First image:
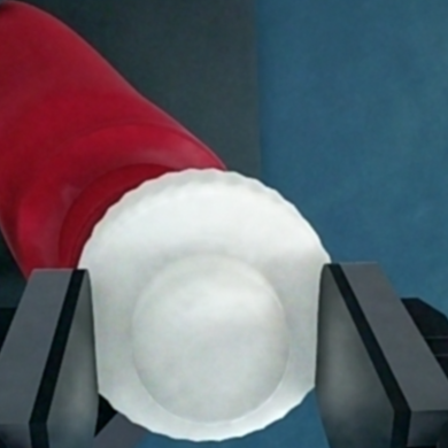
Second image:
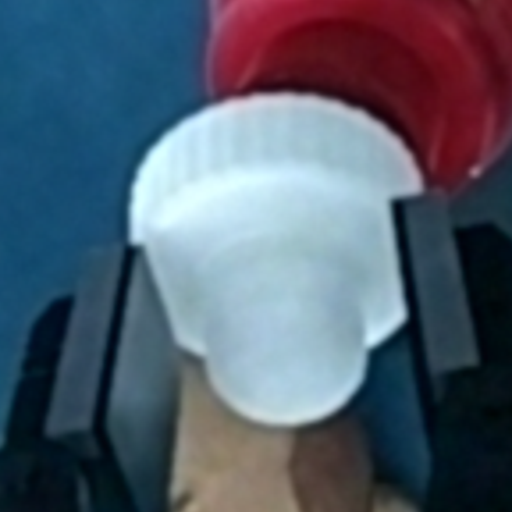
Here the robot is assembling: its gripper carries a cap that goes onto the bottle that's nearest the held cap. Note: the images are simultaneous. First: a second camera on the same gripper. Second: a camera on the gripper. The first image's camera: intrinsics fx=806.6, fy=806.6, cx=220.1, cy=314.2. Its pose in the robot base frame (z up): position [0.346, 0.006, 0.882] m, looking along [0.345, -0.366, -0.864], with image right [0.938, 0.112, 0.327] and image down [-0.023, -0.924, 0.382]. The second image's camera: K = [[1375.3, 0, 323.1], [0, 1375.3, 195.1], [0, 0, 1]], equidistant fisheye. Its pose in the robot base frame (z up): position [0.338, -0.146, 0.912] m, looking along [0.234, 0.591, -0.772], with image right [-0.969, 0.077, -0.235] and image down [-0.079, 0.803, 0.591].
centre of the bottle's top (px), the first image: [159, 267]
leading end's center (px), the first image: [203, 295]
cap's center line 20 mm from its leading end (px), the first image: [208, 332]
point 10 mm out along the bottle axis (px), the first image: [176, 289]
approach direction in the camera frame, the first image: [-0.33, -0.38, 0.86]
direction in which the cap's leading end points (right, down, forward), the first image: [-0.06, -0.26, 0.96]
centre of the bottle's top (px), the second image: [325, 152]
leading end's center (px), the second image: [278, 206]
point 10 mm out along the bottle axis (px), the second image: [308, 194]
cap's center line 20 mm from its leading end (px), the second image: [283, 317]
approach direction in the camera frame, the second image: [0.23, -0.59, 0.77]
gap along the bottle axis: 13 mm
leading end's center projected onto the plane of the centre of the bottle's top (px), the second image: [302, 151]
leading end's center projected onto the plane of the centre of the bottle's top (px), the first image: [179, 267]

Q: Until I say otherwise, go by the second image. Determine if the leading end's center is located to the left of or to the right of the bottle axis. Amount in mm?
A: 3 mm left

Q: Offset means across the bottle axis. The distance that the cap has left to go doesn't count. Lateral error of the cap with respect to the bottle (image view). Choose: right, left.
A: Left

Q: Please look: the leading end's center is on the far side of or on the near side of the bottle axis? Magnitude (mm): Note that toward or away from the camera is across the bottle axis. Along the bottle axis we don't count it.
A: 1 mm to the far side

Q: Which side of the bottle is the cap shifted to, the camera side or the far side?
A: The far side, 1 mm.

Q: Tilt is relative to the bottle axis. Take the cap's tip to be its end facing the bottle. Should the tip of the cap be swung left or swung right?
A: It should be swung right.

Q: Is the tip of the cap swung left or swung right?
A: It's swung left.

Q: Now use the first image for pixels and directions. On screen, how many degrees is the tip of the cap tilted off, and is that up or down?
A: 8°, down

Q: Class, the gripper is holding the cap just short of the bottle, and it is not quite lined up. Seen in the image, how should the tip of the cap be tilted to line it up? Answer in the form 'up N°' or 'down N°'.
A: up 8°
